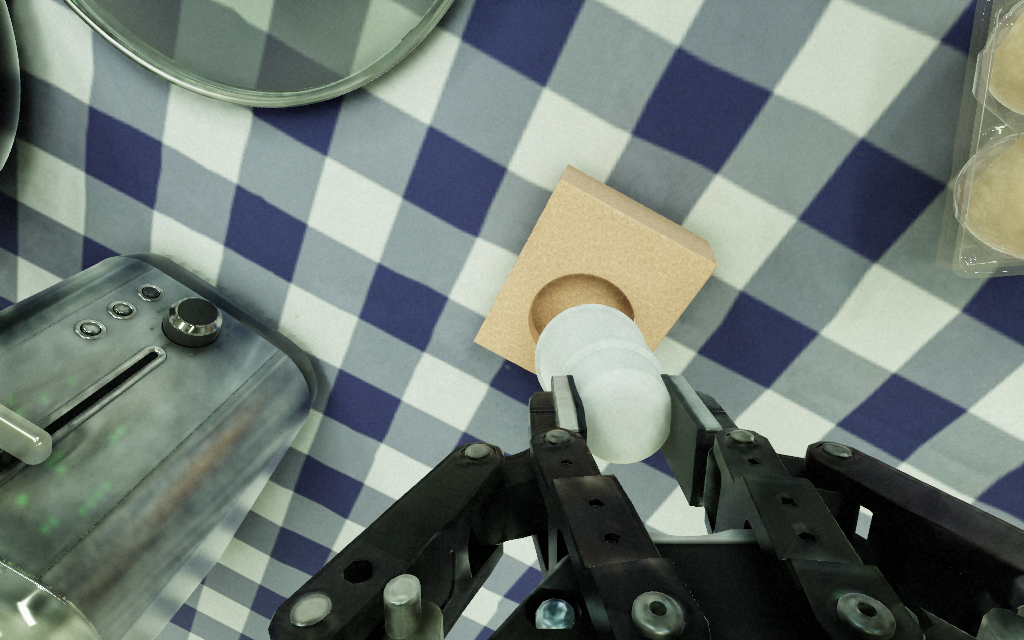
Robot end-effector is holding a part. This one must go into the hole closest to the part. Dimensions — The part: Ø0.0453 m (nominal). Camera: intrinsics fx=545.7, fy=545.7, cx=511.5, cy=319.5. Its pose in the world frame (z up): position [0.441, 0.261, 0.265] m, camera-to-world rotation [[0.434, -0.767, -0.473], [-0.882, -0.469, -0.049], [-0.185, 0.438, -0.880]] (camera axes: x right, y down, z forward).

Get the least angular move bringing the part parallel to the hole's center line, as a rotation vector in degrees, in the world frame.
[-2, -19, 0]
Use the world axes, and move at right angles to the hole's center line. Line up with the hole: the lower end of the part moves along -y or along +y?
+y
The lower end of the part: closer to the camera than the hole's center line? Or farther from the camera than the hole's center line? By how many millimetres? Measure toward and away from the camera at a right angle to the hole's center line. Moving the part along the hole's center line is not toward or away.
3 mm closer
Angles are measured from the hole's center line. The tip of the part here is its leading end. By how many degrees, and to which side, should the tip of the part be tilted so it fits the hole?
9° to the right
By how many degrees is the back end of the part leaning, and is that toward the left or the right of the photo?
9°, toward the right.
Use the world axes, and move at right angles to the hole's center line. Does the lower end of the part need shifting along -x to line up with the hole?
yes
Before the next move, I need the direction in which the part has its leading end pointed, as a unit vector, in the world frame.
[-0.33, 0.03, -0.94]
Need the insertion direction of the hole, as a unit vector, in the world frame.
[0.00, 0.00, -1.00]
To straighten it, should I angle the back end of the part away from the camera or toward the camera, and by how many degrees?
Away from the camera, 17 degrees
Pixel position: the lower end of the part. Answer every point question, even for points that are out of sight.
x=590, y=358
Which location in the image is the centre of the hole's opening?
x=580, y=323
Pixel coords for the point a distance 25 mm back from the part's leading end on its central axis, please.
x=600, y=375
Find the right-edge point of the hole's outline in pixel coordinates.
x=634, y=330
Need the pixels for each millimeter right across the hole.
2.1
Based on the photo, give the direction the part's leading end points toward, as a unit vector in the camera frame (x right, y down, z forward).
[0.00, -0.17, 0.99]
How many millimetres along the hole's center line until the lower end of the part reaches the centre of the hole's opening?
37 mm
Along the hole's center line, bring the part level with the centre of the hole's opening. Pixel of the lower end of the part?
x=595, y=318
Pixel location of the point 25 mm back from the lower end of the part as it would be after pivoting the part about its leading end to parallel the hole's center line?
x=586, y=393
